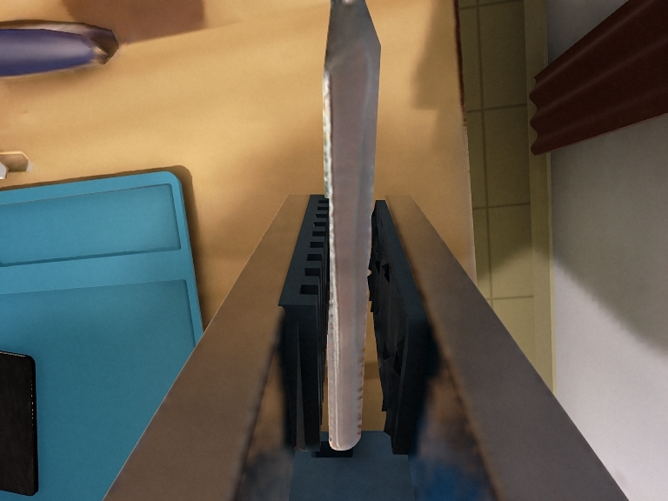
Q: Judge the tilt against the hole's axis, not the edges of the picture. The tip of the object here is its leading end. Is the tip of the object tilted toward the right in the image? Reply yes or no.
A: no
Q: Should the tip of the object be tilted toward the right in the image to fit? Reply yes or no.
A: yes
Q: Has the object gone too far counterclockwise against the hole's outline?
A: Yes
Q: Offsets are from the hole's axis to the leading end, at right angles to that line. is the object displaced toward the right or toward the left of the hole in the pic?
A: toward the right
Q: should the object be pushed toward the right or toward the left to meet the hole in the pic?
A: toward the left
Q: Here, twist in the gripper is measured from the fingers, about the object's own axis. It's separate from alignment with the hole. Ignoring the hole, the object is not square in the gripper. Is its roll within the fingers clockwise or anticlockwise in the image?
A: Anticlockwise
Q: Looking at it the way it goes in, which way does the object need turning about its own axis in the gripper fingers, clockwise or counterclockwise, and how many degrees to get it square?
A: 12° clockwise
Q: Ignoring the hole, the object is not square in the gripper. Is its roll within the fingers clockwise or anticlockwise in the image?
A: Anticlockwise
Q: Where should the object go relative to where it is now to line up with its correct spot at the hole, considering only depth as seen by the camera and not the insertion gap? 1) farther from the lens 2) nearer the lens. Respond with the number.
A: 1
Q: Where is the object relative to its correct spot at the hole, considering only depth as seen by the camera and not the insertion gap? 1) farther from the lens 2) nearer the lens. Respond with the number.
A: 2
